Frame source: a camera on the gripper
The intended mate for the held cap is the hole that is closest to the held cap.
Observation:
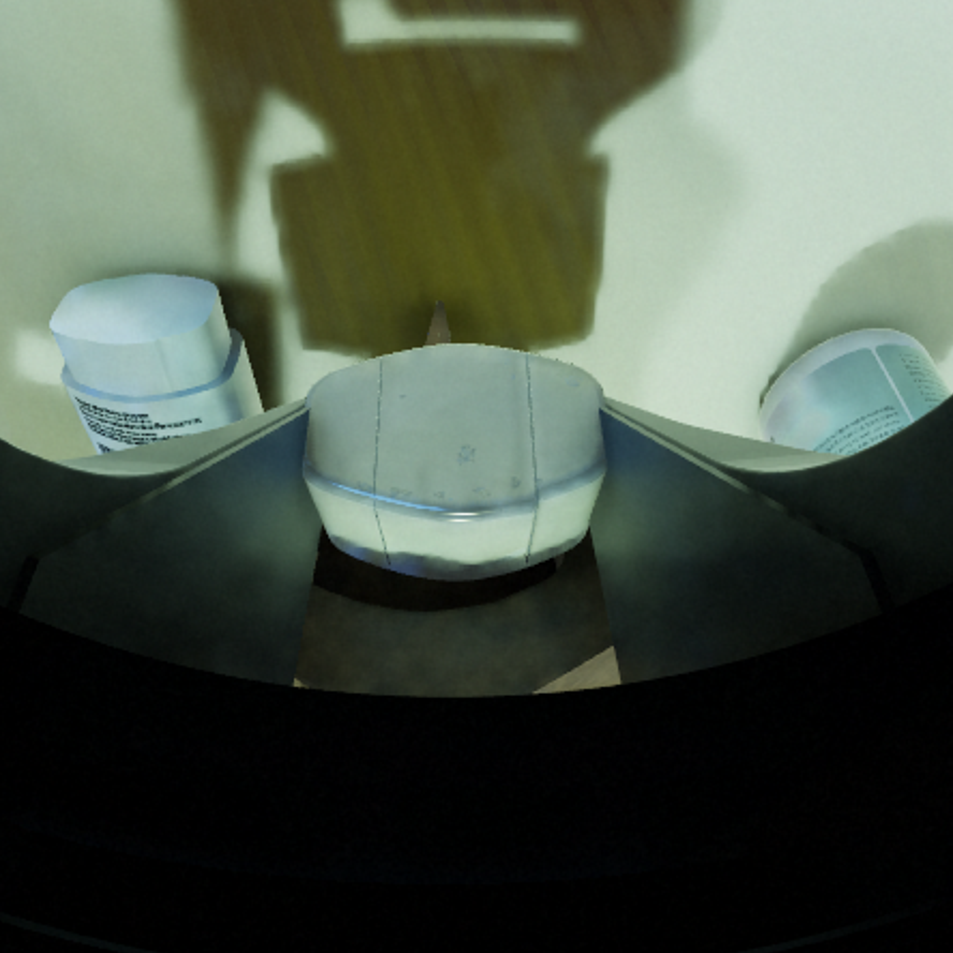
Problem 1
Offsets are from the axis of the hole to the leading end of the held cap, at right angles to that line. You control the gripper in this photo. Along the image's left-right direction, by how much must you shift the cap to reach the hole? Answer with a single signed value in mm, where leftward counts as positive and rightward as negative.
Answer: +5.5 mm
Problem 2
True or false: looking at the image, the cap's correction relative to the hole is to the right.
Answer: False
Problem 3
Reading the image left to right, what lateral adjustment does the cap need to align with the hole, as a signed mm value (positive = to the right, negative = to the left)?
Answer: -5.5 mm
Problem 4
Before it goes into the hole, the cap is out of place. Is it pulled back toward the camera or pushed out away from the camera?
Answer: Pushed out
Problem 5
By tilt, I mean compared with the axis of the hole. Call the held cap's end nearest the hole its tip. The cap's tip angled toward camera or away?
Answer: away
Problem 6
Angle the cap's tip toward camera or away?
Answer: toward
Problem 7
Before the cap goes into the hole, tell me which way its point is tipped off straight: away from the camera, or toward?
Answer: Away
